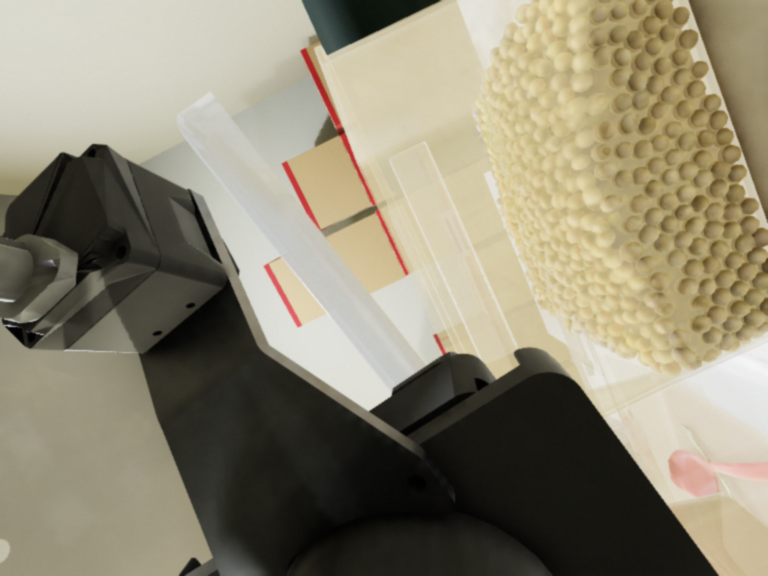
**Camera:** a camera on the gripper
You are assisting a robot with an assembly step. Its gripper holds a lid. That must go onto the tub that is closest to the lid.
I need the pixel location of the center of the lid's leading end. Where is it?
(359, 281)
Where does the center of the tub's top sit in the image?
(406, 261)
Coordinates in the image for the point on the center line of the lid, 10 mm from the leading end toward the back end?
(348, 289)
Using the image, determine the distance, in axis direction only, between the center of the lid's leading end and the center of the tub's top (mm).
39
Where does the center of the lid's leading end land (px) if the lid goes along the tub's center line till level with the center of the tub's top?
(405, 259)
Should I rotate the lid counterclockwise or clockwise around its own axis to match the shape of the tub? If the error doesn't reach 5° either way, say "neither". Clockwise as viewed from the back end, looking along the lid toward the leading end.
neither
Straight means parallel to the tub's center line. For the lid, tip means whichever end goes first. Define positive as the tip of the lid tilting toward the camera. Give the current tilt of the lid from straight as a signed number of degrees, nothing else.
-6
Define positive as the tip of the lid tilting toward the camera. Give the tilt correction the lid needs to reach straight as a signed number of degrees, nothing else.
6
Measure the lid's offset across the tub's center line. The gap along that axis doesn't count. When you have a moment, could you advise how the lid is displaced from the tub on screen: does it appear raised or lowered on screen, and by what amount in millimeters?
Raised, 2 mm
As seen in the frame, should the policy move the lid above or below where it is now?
Below
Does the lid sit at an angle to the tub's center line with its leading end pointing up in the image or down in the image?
Up
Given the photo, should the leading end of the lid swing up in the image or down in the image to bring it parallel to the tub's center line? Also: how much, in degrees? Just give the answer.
13° down
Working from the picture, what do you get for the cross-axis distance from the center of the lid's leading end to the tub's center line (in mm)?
3
